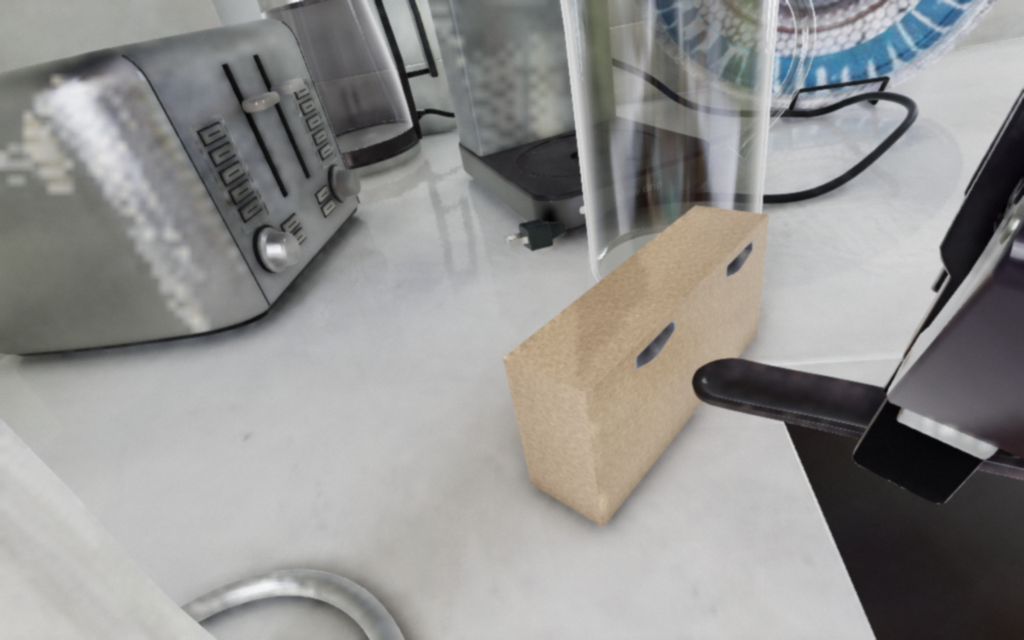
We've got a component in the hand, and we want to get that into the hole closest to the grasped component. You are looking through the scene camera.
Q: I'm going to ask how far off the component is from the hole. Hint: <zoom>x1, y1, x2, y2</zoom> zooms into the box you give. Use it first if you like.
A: <zoom>584, 180, 1024, 620</zoom>
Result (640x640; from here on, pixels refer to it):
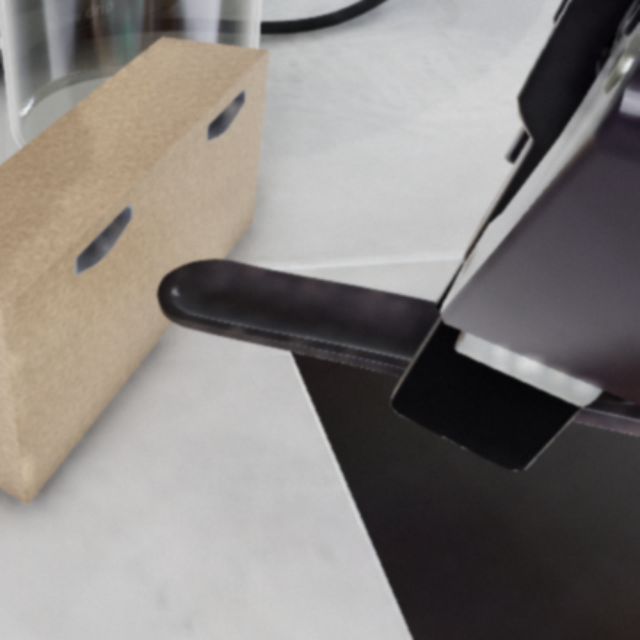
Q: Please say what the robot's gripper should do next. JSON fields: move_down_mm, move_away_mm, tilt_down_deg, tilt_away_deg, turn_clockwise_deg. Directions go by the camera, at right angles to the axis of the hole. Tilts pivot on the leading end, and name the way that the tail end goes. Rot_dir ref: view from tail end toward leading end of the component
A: {"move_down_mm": -5.0, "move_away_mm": 8.6, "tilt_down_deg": 5, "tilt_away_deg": 3, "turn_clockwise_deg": 0}
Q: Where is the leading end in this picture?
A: (163,282)
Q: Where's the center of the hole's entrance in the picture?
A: (105,242)
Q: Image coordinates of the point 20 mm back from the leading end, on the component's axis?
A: (247,303)
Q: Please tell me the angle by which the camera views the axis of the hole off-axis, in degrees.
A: 65.9
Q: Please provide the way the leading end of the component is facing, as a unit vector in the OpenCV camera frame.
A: [-0.71, -0.16, 0.68]
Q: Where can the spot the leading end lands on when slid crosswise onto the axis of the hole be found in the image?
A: (181,267)
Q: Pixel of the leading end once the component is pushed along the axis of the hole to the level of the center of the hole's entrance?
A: (85,256)
